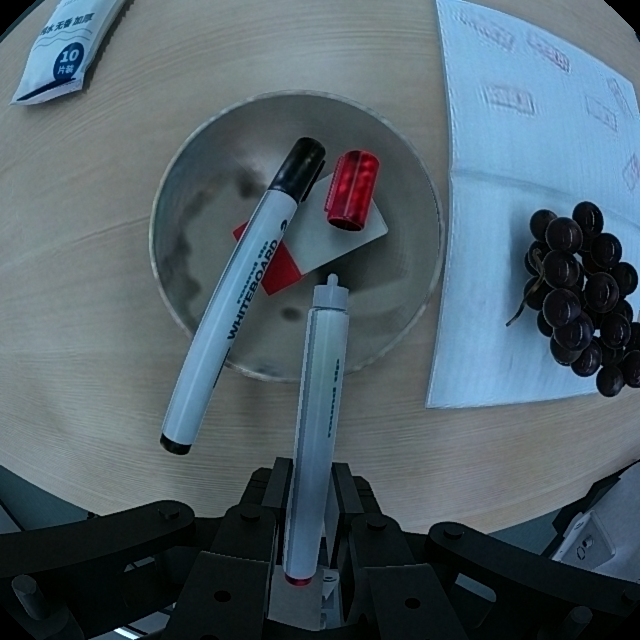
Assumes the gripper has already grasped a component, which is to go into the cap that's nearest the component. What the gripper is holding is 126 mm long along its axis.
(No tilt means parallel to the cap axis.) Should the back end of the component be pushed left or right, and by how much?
Left, 8°

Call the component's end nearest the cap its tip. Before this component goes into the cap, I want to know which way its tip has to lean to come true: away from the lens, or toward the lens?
Toward the lens

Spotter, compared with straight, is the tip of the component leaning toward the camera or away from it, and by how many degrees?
Away from the camera, 6°

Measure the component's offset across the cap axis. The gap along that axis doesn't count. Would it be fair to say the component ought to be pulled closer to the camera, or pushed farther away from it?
pushed

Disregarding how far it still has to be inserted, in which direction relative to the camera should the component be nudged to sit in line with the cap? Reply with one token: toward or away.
away

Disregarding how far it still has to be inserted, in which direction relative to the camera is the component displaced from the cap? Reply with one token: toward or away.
toward
